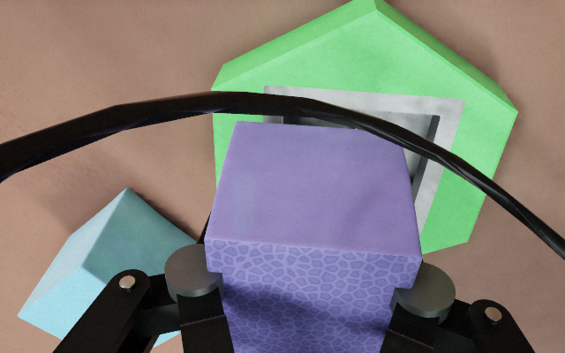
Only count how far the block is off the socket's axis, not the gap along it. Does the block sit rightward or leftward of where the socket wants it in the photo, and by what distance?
Leftward, 17.2 mm
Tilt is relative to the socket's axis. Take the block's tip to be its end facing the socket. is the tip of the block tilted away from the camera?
no
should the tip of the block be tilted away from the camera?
yes
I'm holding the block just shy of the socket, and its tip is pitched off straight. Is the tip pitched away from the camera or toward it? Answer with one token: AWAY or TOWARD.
TOWARD
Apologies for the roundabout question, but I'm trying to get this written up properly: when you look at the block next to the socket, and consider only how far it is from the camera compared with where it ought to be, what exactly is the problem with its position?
It's too close to the camera
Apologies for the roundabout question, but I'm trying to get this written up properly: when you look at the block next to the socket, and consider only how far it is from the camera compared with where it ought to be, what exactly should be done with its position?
Move it farther from the camera
